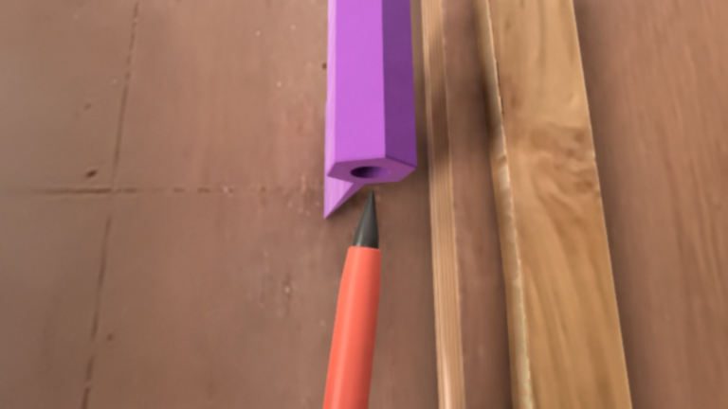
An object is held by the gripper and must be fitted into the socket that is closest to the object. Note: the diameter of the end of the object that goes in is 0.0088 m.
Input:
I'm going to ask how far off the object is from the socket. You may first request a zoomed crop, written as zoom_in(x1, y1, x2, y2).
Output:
zoom_in(280, 150, 480, 350)
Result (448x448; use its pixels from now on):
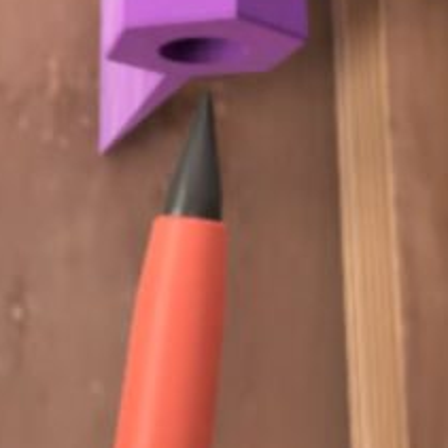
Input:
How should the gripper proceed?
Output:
Tilt the object's tail end 7° right, pivoting on its leading end. Move the object 2.5 mm away from the camera. Then push it straight in.
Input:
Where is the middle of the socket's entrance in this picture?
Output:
(202, 51)
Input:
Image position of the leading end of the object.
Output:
(207, 90)
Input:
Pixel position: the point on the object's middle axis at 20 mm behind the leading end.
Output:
(183, 286)
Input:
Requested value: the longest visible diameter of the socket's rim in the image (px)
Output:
91
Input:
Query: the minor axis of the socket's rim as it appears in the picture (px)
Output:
27
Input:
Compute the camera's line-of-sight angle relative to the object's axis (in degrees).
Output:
75
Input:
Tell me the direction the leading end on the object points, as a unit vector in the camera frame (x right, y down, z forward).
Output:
[0.12, -0.97, 0.22]
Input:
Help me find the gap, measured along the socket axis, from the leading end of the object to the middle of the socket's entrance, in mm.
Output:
5.0
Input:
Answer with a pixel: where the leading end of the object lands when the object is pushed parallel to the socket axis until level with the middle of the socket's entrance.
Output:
(206, 44)
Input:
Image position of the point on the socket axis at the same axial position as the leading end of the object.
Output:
(203, 96)
